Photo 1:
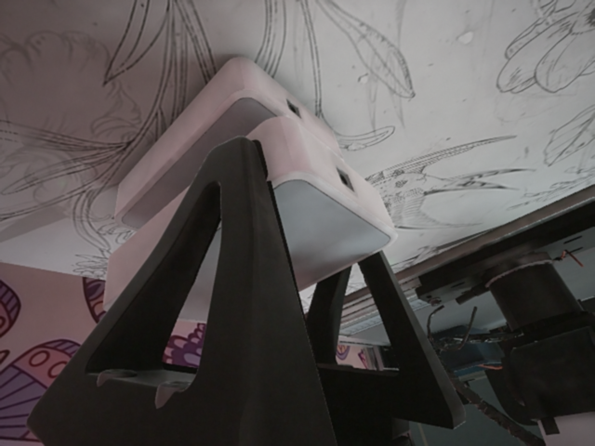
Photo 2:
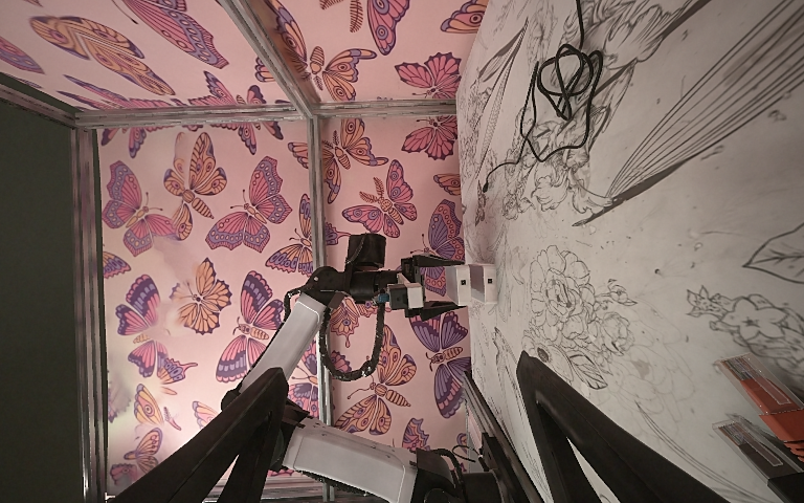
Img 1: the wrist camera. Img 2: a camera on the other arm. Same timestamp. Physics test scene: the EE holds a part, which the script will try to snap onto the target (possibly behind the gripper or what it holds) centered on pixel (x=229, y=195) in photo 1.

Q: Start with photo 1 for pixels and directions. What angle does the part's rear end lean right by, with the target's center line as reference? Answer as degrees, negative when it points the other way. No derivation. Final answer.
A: 1

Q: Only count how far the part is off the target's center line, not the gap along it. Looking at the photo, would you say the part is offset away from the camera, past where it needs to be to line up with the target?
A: No

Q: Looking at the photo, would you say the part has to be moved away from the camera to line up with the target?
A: Yes

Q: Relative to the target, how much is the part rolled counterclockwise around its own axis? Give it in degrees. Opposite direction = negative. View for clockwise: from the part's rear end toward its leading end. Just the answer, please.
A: -2

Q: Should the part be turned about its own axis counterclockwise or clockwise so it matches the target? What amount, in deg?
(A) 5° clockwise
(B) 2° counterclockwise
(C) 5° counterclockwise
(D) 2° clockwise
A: B

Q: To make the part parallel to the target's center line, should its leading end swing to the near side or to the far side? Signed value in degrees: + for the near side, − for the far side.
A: 0
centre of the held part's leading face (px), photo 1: [244, 226]
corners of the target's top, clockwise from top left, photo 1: [244, 79], [352, 166], [221, 256], [106, 223]
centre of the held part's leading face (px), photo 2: [463, 281]
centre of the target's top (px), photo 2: [475, 282]
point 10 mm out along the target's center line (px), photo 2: [470, 282]
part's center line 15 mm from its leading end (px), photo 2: [454, 282]
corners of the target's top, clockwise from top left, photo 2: [467, 263], [483, 264], [485, 305], [469, 296]
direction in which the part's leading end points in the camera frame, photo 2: [1.00, -0.07, 0.02]
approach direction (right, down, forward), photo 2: [1.00, -0.05, 0.01]
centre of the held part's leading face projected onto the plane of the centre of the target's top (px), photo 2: [477, 281]
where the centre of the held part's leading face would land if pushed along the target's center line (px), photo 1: [238, 179]
